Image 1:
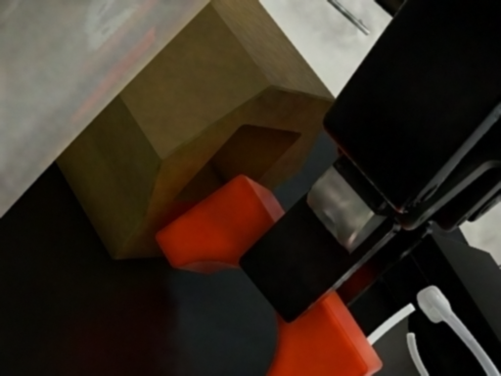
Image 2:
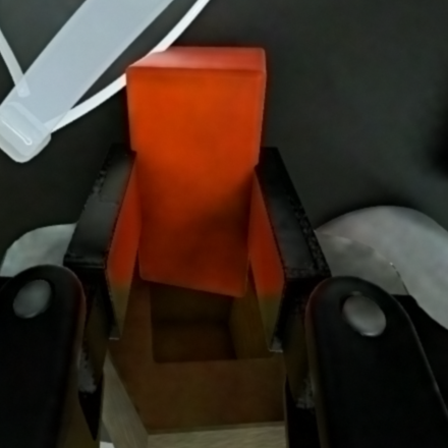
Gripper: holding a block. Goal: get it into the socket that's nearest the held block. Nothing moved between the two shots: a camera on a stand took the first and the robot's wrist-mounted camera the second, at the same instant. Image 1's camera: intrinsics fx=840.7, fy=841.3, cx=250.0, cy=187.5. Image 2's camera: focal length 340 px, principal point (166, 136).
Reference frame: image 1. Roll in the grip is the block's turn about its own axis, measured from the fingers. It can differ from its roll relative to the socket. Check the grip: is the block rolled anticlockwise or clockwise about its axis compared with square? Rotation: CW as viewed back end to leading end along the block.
Clockwise
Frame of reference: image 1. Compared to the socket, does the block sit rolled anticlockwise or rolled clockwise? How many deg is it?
Clockwise, 19°
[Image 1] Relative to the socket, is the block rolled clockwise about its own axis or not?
Yes
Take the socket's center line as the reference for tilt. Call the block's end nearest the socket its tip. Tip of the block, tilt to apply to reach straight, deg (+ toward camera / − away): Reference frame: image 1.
-6°
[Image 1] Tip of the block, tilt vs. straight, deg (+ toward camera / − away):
6°
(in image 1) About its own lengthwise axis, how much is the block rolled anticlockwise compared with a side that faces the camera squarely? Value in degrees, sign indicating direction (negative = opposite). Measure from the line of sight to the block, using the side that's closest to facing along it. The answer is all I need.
12
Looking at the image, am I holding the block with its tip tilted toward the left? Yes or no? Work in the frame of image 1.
No
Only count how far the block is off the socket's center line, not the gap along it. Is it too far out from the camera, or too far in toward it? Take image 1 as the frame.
Too far out from the camera, 6.5 mm.
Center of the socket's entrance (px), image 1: (239, 166)
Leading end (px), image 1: (213, 210)
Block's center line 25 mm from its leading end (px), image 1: (259, 284)
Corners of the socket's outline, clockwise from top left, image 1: (242, 123), (303, 133), (236, 202), (171, 201)
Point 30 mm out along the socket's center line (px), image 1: (297, 250)
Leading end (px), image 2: (199, 252)
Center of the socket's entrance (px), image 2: (204, 303)
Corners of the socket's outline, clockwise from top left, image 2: (148, 260), (241, 259), (276, 357), (152, 363)
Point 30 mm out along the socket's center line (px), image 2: (218, 221)
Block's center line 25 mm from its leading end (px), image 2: (200, 184)
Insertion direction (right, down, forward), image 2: [-0.07, 0.88, 0.46]
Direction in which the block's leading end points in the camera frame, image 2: [0.02, 0.92, 0.40]
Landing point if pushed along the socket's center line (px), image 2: (197, 262)
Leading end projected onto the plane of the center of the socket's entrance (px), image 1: (206, 199)
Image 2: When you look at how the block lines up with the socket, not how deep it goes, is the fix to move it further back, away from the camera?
No
